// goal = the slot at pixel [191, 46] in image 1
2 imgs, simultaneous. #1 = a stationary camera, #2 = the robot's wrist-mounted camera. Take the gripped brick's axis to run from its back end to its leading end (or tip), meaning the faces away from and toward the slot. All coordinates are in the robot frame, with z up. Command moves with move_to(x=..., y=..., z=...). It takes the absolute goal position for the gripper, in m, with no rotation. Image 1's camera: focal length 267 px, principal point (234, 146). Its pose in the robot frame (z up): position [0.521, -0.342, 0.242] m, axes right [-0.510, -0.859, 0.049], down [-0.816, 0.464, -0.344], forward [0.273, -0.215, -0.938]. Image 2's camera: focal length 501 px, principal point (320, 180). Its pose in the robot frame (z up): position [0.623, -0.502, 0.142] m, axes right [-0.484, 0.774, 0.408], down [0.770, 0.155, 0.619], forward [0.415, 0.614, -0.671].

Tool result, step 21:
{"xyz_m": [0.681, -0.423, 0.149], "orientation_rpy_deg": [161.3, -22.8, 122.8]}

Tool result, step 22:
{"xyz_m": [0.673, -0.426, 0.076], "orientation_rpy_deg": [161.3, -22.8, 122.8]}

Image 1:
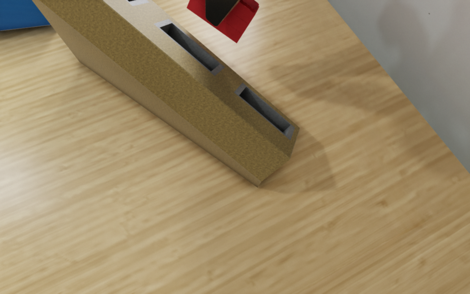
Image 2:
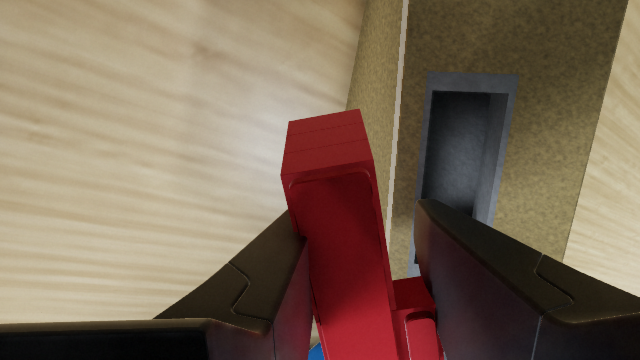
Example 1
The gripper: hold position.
move_to(x=0.673, y=-0.426, z=0.076)
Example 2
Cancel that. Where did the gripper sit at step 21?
[0.681, -0.423, 0.149]
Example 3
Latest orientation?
[161.3, -22.8, 122.8]
